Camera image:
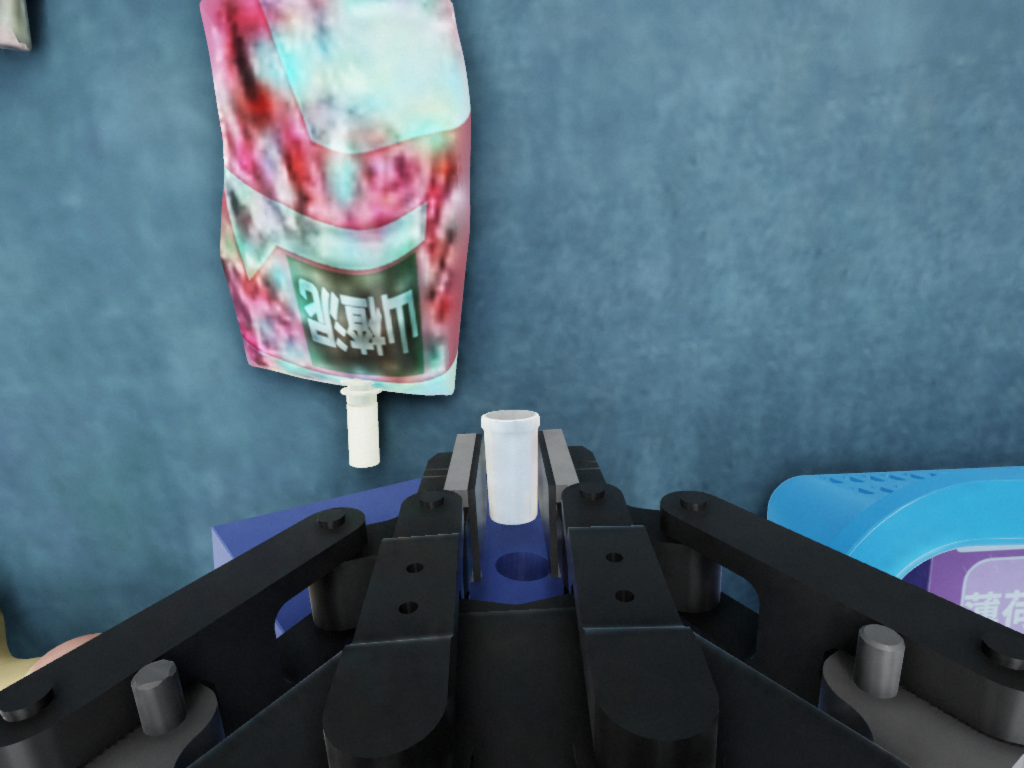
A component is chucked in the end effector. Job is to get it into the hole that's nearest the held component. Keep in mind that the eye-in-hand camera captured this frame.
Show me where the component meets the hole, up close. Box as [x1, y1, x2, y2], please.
[390, 340, 680, 630]
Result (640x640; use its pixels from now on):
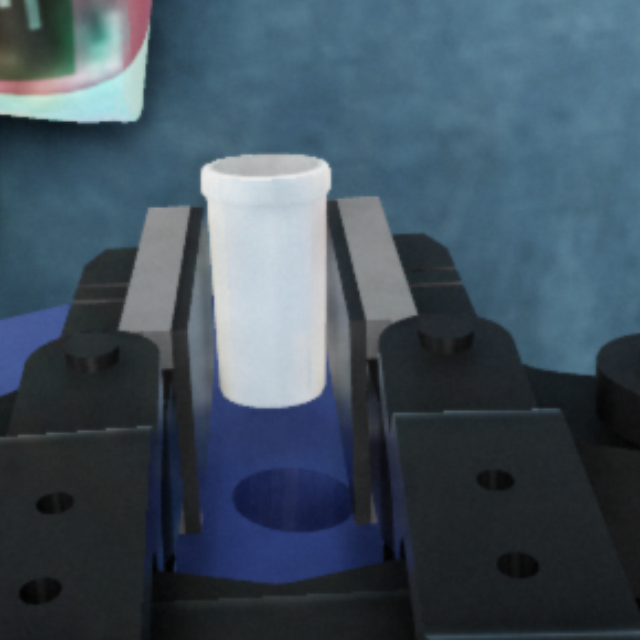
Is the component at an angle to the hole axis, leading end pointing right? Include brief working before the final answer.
Leading end at (272, 390)
20 mm back along its center line: (267, 228)
If it were straight, that would be at (280, 231)
The difference has a component of 12.9 px left
At about 8.53 px/mm, that's 12.9 / 8.53 = 1.5 mm
Its tail end leans asin(1.5 / 20) = 4° that way, so its leading end points right
So: yes
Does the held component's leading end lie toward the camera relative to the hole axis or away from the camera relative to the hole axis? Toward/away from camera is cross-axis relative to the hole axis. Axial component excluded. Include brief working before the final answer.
Leading end at (272, 390), hole at (293, 498)
Gap along the axis ≈ 14.8 mm
Pushed straight in, it lands at (267, 502)
Its miss has a component of 5.1 px toward the camera
Scale that way ≈ 4.19 px/mm
Offset = 5.1 / 4.19 = 1.2 mm
So: toward
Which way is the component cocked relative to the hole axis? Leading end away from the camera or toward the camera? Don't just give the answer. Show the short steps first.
If it were straight, the component would be seen about 65° from end-on
It's seen about 69° from end-on
Its tail end leans 69 - 65 = 4° away from the camera, so its leading end points toward the camera
So: toward
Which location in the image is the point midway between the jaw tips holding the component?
(267, 299)
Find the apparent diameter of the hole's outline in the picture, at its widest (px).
124
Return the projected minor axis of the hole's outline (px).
63
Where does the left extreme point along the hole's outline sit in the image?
(231, 495)
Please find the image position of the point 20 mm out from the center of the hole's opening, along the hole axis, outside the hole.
(301, 346)
